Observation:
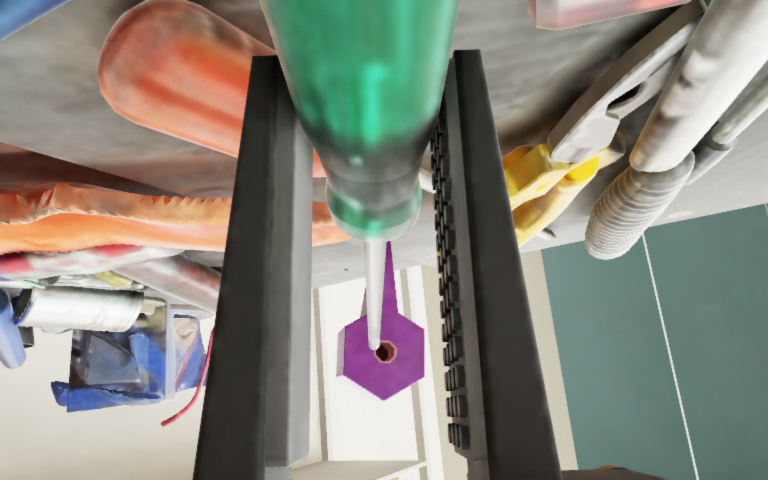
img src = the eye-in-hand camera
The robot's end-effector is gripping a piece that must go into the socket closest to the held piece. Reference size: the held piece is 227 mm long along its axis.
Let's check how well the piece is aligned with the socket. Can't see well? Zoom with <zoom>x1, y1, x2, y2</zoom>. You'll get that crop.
<zoom>330, 300, 430, 400</zoom>
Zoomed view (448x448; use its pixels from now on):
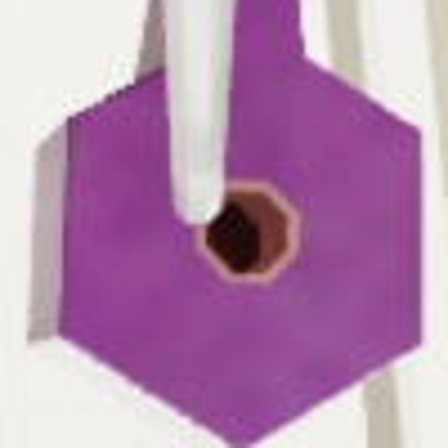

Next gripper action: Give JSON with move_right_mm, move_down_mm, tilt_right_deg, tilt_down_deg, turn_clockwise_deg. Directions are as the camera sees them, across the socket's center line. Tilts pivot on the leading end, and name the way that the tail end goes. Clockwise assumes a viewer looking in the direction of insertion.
{"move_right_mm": 7.7, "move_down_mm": 1.9, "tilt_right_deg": 11, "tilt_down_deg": 9, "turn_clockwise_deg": 0}
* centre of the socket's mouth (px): (247, 231)
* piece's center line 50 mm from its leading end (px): (186, 60)
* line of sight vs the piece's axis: 14°
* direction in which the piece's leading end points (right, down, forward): [0.00, 0.43, 0.90]

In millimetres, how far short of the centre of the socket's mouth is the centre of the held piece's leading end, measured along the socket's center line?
Unclear when looking along the axis: probably 0 to 18 mm. A look from the side would help.
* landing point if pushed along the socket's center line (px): (178, 212)
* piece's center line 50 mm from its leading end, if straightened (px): (302, 155)
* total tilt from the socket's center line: 15°
